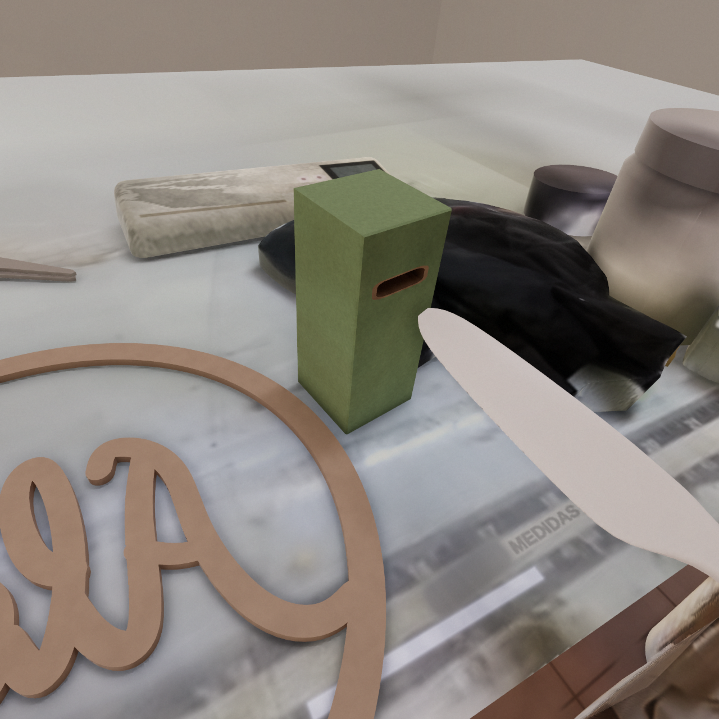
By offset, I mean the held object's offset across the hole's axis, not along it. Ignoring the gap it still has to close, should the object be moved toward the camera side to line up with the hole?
Yes

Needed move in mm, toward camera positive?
2.9 mm

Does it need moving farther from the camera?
No.

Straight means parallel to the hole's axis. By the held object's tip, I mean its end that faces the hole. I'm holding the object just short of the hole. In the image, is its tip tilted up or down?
Up

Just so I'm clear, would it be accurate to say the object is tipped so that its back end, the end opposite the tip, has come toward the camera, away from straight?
No

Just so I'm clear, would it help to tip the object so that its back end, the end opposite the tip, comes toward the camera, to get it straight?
Yes

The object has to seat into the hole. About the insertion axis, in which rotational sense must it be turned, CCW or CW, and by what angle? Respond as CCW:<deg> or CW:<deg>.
CW:25

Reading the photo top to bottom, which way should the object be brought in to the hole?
Toward the top

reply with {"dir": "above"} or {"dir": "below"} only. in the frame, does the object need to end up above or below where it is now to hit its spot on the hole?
{"dir": "above"}

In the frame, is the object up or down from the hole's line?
It's down from the line in the frame.
